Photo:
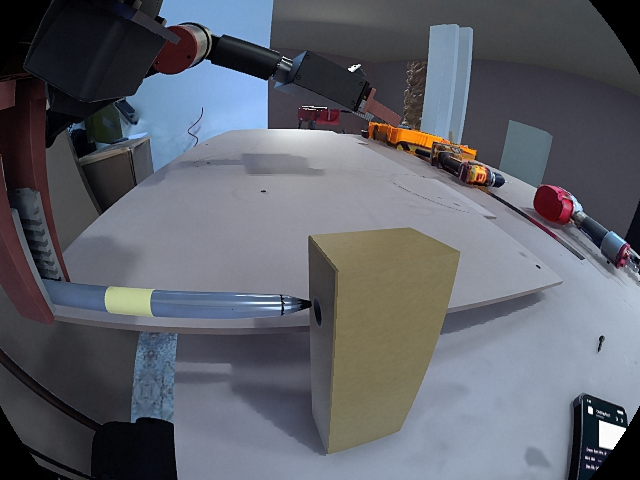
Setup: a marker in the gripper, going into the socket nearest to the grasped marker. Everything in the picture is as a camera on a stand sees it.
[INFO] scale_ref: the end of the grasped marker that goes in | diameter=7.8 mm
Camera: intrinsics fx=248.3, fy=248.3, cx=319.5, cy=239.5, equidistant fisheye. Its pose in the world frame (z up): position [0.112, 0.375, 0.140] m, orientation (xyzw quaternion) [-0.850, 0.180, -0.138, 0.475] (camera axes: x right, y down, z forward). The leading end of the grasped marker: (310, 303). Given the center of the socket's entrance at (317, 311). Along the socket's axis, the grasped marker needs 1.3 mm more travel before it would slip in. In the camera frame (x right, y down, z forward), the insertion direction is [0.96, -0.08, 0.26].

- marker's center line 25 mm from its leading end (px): (234, 305)
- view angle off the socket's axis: 78°
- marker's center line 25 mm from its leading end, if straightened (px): (235, 312)
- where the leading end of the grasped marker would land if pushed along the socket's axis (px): (314, 303)
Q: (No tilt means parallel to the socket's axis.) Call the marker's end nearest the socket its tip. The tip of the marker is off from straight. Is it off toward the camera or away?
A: away
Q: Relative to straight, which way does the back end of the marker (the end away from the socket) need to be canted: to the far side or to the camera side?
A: Far side
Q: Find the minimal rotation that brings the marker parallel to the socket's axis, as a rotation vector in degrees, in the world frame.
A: [-1, -7, 1]
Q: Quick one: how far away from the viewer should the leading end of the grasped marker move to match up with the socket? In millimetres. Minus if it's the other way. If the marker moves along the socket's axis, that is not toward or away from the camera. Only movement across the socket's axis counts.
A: -2
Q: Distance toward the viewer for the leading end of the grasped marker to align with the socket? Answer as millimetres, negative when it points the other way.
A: 2
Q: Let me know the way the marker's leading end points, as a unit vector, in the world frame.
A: [0.97, -0.19, -0.12]
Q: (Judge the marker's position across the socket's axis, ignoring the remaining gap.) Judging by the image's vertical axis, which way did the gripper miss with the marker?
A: Up
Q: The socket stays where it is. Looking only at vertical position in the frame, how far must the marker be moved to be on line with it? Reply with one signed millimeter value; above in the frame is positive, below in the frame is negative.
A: -3 mm
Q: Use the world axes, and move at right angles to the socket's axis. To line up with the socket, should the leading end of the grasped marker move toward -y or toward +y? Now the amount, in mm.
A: 4 mm -y
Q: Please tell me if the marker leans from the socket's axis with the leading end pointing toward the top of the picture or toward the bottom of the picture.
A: down
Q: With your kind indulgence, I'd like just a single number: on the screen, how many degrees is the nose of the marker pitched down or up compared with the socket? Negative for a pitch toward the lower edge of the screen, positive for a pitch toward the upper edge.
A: -5°
